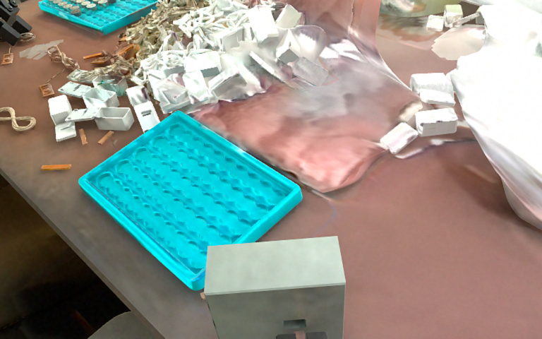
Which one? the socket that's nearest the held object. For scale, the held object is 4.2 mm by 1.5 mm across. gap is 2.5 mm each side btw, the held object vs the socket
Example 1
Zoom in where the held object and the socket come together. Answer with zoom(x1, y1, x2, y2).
zoom(240, 239, 340, 339)
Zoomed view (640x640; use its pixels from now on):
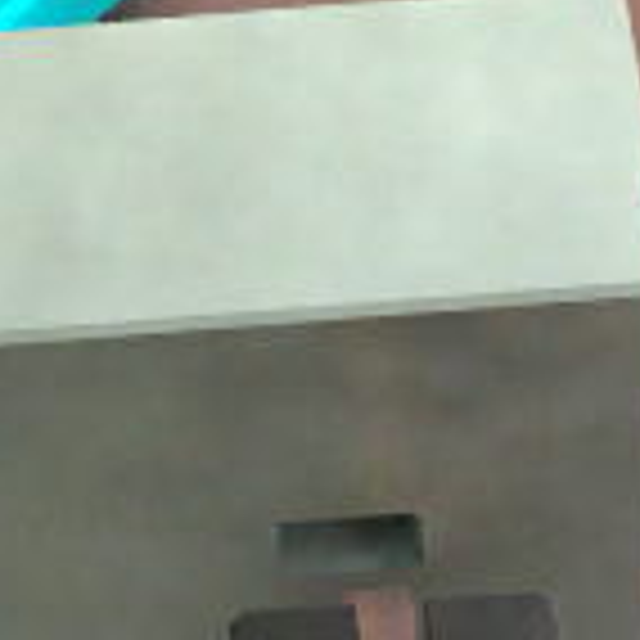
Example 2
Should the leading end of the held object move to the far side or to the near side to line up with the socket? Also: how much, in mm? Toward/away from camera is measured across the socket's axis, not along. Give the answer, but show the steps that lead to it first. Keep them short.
Leading end at (376, 595), socket at (347, 545)
Gap along the axis ≈ 1.4 mm
Pushed straight in, it lands at (374, 574)
Its miss has a component of 31.2 px to the far side
Scale that way ≈ 8.21 px/mm
Offset = 31.2 / 8.21 = 3.8 mm
Answer: Near side, 3.8 mm
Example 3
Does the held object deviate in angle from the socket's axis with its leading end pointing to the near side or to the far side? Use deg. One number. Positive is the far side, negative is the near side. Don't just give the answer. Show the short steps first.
If it were straight, the held object would be seen about 62° from end-on
It's seen about 58° from end-on
Its back end leans 62 - 58 = 4° to the near side, so its leading end points to the far side
Answer: 4
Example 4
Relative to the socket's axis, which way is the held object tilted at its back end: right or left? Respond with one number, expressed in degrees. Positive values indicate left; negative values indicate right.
0
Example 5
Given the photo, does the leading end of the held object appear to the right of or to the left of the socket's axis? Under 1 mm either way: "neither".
Right
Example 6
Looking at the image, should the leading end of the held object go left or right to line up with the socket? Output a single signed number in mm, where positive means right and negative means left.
-1.5
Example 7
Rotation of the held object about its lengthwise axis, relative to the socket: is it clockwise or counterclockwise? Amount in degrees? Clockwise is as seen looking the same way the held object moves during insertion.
Unclear from this view: somewhere between 28° clockwise and 3° counterclockwise. I'd look again from closer, or from another side.
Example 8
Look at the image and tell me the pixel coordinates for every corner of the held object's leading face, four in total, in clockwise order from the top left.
(342, 590), (410, 586), (410, 599), (343, 603)
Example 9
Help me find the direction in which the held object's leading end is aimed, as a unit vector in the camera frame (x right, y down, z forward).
[-0.03, -0.62, 0.78]
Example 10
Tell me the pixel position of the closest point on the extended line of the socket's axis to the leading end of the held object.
(349, 565)
